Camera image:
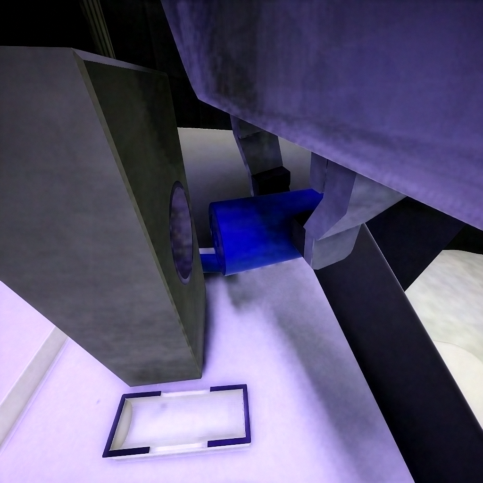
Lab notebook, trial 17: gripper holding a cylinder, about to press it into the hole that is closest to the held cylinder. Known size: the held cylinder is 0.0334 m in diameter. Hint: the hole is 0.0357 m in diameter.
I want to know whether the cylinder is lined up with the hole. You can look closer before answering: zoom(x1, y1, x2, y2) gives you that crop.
zoom(150, 120, 360, 330)
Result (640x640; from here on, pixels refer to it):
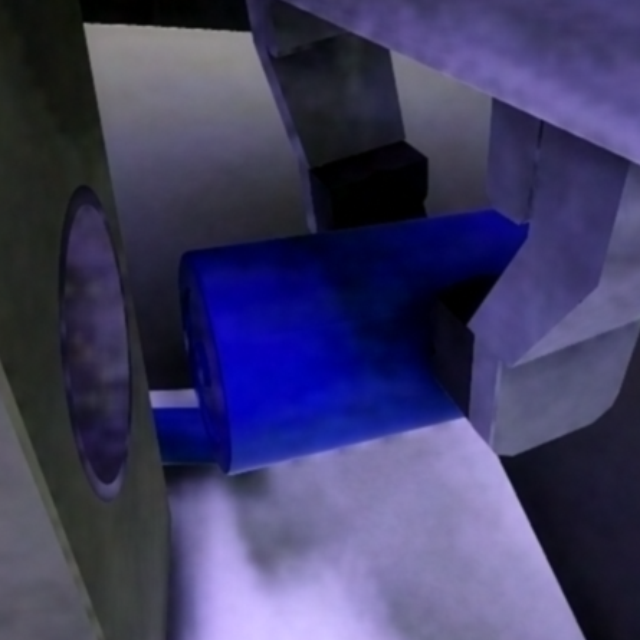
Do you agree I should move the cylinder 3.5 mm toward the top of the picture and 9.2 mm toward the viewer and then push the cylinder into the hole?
Not yet. Swing the cylinder's rear end 7° toward the bottom of the picture and 10° toward the viewer, pivoting on its leading end. Then make that move, and push it straight in.
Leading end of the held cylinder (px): (198, 366)
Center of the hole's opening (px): (104, 346)
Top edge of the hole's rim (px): (94, 208)
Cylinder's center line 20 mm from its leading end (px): (323, 342)
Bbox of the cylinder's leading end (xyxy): [174, 252, 226, 477]
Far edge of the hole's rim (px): (128, 347)
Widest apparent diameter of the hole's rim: 280 px
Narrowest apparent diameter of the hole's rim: 61 px
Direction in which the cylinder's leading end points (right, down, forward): [-0.95, 0.19, -0.25]
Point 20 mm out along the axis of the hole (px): (256, 338)
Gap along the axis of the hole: 11.6 mm
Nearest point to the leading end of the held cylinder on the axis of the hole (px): (193, 341)
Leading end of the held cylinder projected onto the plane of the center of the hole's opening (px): (119, 371)
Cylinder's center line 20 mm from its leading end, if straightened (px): (331, 358)
